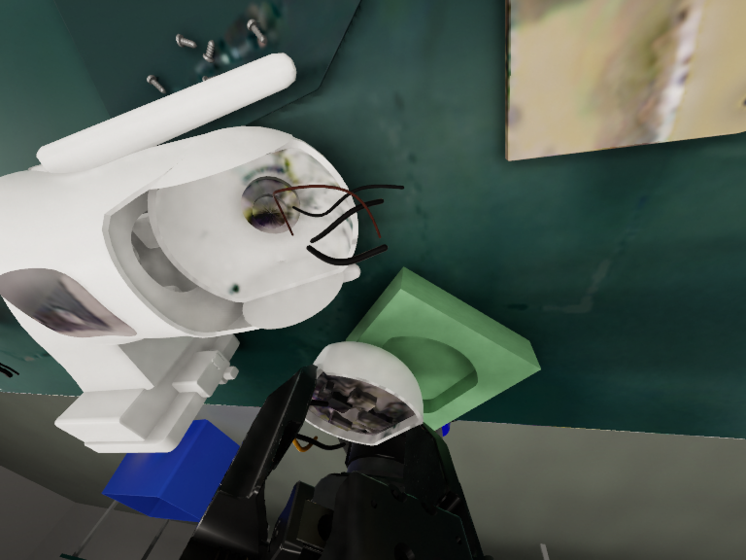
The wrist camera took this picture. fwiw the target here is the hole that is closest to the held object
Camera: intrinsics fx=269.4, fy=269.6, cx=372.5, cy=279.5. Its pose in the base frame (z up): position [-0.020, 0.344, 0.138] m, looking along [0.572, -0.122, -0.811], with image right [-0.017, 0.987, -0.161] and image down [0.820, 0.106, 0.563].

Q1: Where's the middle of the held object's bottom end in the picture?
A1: [363, 370]
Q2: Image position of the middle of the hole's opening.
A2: [413, 379]
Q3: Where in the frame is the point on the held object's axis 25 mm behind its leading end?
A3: [353, 408]
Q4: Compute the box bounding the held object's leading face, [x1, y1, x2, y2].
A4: [318, 339, 411, 396]
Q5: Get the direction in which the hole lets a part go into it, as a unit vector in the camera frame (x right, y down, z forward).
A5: [0.16, -0.56, 0.81]
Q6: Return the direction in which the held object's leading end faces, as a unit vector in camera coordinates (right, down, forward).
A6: [0.21, -0.62, 0.76]
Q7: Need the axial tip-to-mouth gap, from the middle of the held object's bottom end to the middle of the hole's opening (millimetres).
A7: 5.9
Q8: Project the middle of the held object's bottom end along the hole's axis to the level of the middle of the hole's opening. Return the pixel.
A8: [365, 363]
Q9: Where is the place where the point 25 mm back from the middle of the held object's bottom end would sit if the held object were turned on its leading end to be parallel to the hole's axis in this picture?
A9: [355, 406]
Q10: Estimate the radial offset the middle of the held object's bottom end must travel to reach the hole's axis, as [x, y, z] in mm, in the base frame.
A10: [9.1, 33.4, 0.0]
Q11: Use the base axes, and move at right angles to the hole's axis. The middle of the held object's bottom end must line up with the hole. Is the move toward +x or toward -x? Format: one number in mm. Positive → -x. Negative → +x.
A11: -9.1
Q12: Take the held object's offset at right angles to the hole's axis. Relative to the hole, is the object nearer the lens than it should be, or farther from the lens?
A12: Nearer
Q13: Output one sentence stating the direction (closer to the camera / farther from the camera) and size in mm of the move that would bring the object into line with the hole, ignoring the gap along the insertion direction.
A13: Move it 8.2 mm farther from the camera.
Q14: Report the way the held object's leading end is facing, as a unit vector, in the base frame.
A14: [-0.08, 0.05, -1.00]
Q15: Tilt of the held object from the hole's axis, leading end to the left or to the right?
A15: right
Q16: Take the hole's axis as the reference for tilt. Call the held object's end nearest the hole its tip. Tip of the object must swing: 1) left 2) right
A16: 1
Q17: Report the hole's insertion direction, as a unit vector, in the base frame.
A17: [0.00, 0.00, -1.00]
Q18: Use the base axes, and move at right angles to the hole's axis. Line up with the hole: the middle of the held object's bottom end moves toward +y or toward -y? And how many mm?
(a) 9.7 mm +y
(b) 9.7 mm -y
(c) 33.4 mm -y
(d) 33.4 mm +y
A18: d
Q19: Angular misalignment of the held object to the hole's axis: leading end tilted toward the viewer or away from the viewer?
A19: toward
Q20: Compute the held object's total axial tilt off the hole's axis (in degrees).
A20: 5
